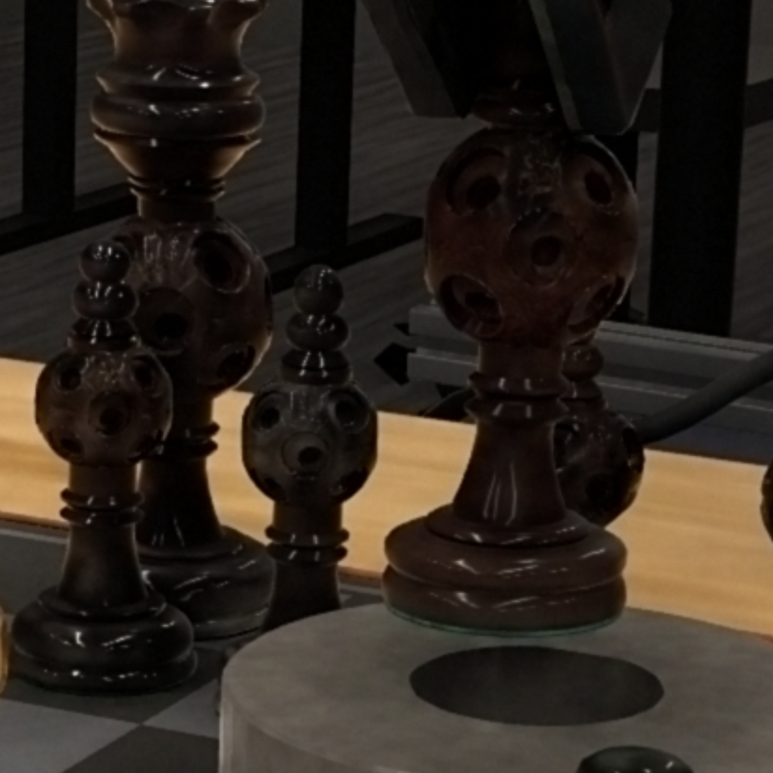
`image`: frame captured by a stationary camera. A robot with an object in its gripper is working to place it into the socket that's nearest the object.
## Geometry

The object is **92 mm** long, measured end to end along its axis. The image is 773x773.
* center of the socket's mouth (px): [537, 685]
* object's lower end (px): [501, 610]
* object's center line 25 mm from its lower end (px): [513, 413]
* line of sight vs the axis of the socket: 72 degrees
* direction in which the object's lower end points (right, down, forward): [-0.05, 0.98, 0.17]
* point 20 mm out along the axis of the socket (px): [545, 530]
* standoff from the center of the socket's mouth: 9.2 mm
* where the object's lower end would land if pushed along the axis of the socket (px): [497, 680]
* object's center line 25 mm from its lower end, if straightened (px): [510, 416]
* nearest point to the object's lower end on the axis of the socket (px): [541, 614]
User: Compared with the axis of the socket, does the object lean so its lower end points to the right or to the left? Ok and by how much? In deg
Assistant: 1 degree left
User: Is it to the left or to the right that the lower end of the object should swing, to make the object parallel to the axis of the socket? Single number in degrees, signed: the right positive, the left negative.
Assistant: 1
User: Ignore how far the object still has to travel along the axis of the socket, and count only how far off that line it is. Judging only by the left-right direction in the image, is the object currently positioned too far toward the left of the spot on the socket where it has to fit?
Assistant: Yes
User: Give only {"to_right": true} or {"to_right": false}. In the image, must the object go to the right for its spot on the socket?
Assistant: {"to_right": true}
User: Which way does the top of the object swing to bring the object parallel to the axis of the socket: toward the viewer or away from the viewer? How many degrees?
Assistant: 4 degrees toward
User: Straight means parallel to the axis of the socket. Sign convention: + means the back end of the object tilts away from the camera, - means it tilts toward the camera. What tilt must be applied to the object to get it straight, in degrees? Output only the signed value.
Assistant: -4
